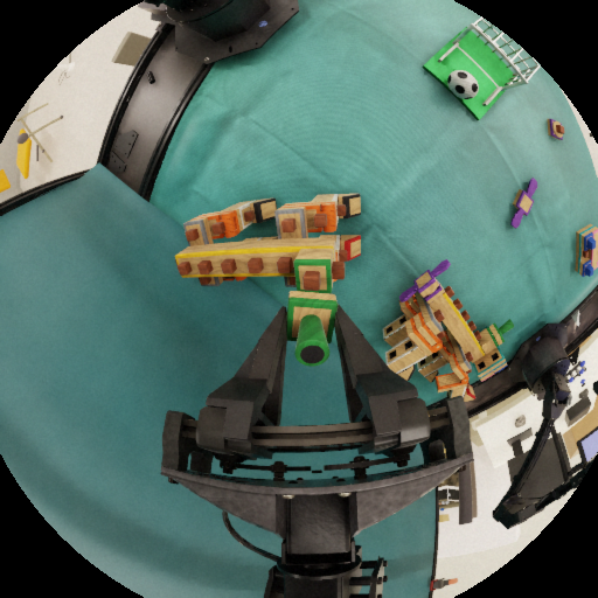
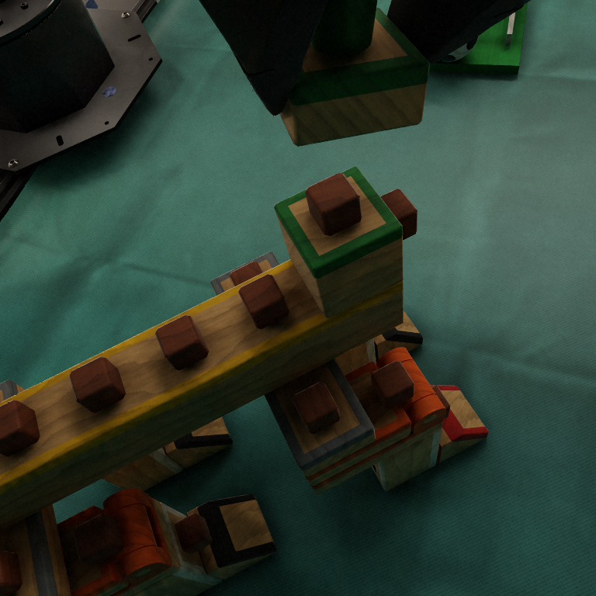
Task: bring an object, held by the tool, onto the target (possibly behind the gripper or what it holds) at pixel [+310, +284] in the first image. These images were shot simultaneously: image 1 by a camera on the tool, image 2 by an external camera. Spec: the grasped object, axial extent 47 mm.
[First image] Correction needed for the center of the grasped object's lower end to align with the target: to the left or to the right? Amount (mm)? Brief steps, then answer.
Leading end at x=310, y=311, target at x=310, y=284
Gap along the axis ≈ 32.9 mm
Pushed straight on, it lands at x=316, y=288
Its miss has a component of 6.7 px to the right
Scale that way ≈ 1.21 px/mm
Offset = 6.7 / 1.21 = 5.5 mm
Answer: 5.5 mm left

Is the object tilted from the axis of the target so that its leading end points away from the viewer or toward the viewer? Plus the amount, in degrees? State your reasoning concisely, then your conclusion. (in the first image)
If it were straight, the object would be seen about 38° from end-on
It's seen about 29° from end-on
Its tail end leans 38 - 29 = 9° toward the viewer, so its leading end points away from the viewer
Answer: 9° away

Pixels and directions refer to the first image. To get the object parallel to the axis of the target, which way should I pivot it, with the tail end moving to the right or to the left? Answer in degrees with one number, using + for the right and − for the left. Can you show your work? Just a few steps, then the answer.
Leading end at x=310, y=311
30 mm back along its center line: x=311, y=336
If it were straight, that would be at x=302, y=341
The difference has a component of 7.3 px to the right
At about 1.66 px/mm, that's 7.3 / 1.66 = 4.4 mm
Its tail end leans asin(4.4 / 30) = 8° that way, so its leading end points to the left
Answer: -8

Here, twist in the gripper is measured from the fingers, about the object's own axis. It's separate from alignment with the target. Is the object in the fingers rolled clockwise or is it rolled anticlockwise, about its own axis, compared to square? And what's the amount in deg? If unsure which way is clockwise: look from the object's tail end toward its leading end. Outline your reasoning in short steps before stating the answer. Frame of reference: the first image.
Across its leading end, its midline runs from x=288, y=310 to x=332, y=313
Square in the fingers, that would run from x=288, y=313 to x=332, y=310
So it's rolled about 9° clockwise
Answer: 9° clockwise

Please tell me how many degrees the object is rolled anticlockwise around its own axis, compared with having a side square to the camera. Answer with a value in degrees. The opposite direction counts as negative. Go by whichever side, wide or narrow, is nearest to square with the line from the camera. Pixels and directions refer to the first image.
-9

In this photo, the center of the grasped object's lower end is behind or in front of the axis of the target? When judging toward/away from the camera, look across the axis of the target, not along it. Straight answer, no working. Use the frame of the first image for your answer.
Behind

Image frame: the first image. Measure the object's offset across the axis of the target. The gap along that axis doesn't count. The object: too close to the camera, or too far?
Too far

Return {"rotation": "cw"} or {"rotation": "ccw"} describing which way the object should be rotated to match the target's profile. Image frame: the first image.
{"rotation": "ccw"}
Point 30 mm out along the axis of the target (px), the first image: x=304, y=305
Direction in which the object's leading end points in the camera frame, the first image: [0.02, -0.44, 0.90]
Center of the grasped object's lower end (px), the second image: x=339, y=104
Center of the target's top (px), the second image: x=331, y=191
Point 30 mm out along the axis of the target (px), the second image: x=318, y=113
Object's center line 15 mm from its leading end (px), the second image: x=340, y=44
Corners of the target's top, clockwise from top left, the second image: x=304, y=186, x=340, y=169, x=360, y=195, x=322, y=214
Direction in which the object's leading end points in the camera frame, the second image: [0.04, 0.67, 0.75]
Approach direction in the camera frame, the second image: [0.16, 0.51, 0.85]
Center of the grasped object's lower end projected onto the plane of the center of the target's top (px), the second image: x=350, y=191
